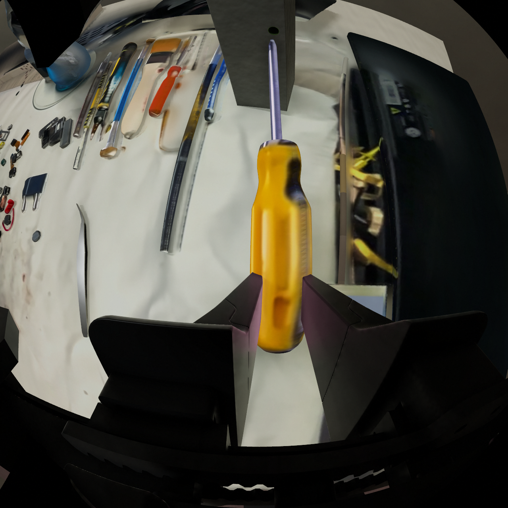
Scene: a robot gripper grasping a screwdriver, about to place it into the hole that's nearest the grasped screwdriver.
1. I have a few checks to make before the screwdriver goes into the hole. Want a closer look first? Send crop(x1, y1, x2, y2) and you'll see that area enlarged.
crop(210, 0, 310, 100)
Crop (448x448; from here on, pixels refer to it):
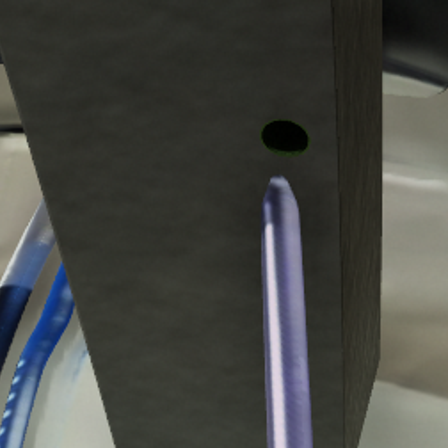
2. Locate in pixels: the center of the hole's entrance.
(285, 138)
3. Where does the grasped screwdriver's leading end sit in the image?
(278, 180)
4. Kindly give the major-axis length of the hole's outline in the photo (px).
48
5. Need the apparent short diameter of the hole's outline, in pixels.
35
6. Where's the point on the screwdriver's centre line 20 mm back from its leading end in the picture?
(283, 269)
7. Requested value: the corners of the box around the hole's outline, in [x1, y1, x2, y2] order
[261, 120, 308, 155]
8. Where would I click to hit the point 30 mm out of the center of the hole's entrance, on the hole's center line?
(238, 250)
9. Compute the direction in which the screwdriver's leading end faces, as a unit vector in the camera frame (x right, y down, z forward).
[0.00, -1.00, 0.00]
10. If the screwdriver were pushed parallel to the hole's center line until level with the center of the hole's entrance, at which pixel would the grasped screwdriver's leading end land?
(285, 162)
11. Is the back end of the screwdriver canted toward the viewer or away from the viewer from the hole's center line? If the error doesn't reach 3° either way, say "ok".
ok
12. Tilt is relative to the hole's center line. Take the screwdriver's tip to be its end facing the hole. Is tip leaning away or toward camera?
toward
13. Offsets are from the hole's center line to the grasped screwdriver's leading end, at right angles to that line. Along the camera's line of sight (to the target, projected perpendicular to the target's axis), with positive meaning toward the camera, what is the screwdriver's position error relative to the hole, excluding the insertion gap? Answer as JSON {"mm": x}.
{"mm": -4.4}
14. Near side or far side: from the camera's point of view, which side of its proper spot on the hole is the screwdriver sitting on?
Far side
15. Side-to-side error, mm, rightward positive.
1.4 mm
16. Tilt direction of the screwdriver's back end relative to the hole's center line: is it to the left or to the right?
Right
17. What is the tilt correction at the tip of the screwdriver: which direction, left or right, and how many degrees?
Right, 14°
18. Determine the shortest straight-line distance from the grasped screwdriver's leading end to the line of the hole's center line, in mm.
4.6
